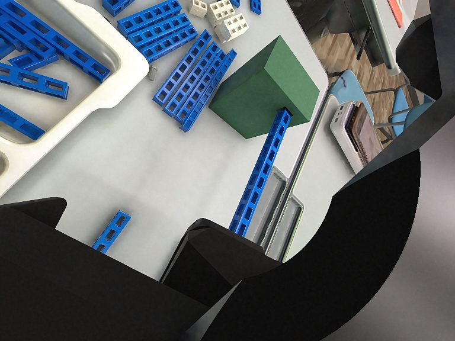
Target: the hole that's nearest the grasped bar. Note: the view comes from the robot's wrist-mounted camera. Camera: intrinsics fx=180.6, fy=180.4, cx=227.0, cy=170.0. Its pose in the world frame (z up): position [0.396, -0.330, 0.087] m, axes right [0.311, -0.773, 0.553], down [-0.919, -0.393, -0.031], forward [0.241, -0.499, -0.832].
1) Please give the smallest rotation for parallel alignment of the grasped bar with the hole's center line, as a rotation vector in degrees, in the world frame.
[0, 0, 0]

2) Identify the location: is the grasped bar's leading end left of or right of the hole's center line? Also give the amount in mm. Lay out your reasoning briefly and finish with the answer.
Leading end at (284,114), hole at (284,112)
Gap along the axis ≈ 3.7 mm
Pushed straight in, it lands at (285,111)
Its miss has a component of 0.4 px right
Scale that way ≈ 1.21 px/mm
Offset = 0.4 / 1.21 = 0.3 mm
=> Right, 0.3 mm

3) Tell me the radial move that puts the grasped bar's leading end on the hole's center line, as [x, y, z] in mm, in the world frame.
[-0.2, -1.5, -2.3]

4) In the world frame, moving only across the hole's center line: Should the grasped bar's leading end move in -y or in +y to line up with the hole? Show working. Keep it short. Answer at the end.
Move right ≈ -0.3 mm, along [-0.09, -0.76, 0.64]
Move away from the camera ≈ 2.7 mm, along [-0.07, -0.64, -0.77]
y: -0.3 × -0.76 + 2.7 × -0.64 = -1.5 mm
=> -y

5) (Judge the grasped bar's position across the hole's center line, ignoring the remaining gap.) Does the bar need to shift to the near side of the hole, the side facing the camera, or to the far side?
far

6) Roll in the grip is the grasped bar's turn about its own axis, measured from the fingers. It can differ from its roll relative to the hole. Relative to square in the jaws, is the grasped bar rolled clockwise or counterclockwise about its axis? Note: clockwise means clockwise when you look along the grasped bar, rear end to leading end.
Clockwise

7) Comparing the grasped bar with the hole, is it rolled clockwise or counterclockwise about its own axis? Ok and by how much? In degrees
Unclear from this view: somewhere between 19° clockwise and 11° counterclockwise. A closer look or another angle would help.
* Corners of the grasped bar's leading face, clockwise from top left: (277,111), (285,109), (291,117), (283,119)
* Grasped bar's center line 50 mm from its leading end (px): (263,166)
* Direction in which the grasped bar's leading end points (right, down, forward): [0.41, -0.86, 0.29]
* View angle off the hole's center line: 50°
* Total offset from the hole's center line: 2.7 mm
